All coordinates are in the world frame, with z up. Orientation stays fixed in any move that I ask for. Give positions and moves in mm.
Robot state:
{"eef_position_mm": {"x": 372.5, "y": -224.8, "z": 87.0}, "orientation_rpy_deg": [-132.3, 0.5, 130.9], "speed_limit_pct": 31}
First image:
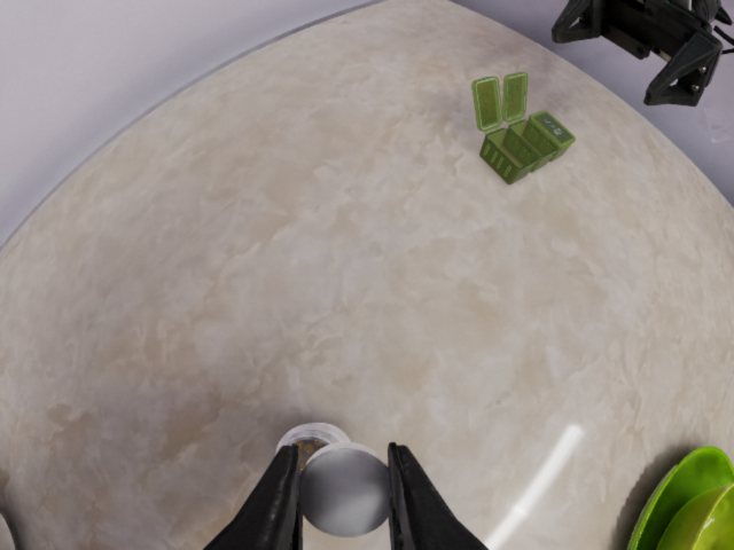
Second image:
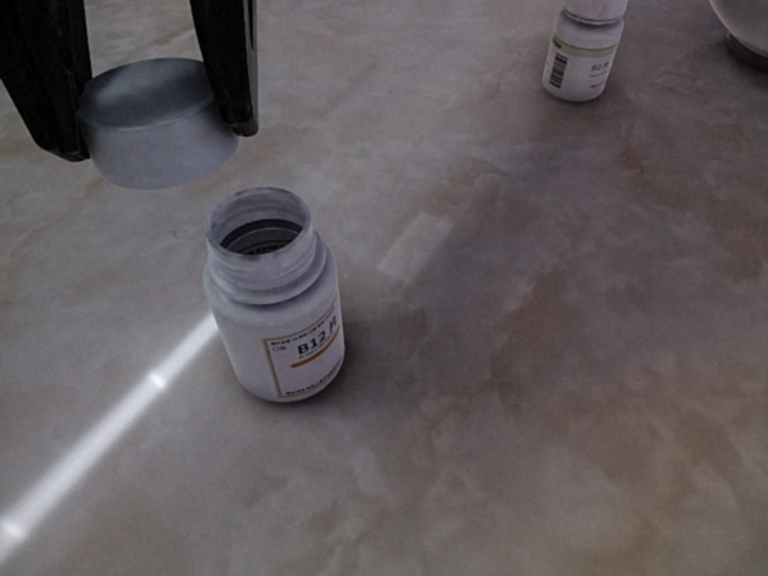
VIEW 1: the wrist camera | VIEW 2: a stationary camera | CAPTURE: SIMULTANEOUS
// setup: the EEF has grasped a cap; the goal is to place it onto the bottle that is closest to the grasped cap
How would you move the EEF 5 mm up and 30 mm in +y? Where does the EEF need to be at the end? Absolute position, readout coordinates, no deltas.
{"x": 372.5, "y": -194.8, "z": 92.0}

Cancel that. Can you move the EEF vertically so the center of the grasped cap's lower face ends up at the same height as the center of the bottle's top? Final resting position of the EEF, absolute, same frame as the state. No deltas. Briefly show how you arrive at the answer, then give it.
Now at {"x": 372.5, "y": -224.8, "z": 87.0}
Move by {"x": 0.0, "y": 0.0, "z": -20.7}
x: 372.5 + 0.0 = 372.5
y: -224.8 + 0.0 = -224.8
z: 87.0 - 20.7 = 66.3
So: {"x": 372.5, "y": -224.8, "z": 66.3}
